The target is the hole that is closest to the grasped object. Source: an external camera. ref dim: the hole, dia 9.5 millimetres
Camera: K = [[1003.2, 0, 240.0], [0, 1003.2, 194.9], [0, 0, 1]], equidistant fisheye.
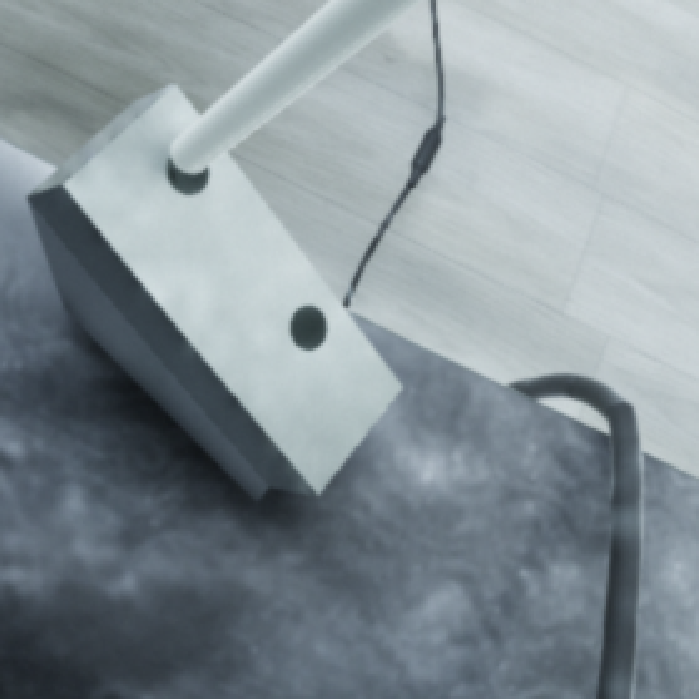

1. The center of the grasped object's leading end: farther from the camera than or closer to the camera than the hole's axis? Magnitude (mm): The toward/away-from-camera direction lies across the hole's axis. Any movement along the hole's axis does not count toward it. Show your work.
Leading end at [190, 154], hole at [188, 171]
Gap along the axis ≈ 4.7 mm
Pushed straight in, it lands at [178, 157]
Its miss has a component of 5.7 px closer to the camera
Scale that way ≈ 4.49 px/mm
Offset = 5.7 / 4.49 = 1.3 mm
Answer: Closer, 1.3 mm

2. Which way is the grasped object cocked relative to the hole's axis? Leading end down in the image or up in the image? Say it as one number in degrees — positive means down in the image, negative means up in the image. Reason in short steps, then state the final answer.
Leading end at [190, 154]
50 mm back along its center line: [310, 53]
If it were straight, that would be at [352, 103]
The difference has a component of 59.1 px up in the image
At about 6.79 px/mm, that's 59.1 / 6.79 = 8.7 mm
Its rear end leans asin(8.7 / 50) = 10° that way, so its leading end points down in the image
Answer: +10

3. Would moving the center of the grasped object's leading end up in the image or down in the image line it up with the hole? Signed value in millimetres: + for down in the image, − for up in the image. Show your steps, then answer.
Leading end at [190, 154], hole at [188, 171]
Gap along the axis ≈ 4.7 mm
Pushed straight in, it lands at [178, 157]
Its miss has a component of 15.7 px up in the image
Scale that way ≈ 5.17 px/mm
Offset = 15.7 / 5.17 = 3.0 mm
Answer: +3.0
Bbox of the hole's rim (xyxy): [166, 147, 209, 195]
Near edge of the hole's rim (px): [167, 177]
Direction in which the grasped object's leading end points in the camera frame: [-0.40, 0.26, 0.88]
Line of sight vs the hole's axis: 30°
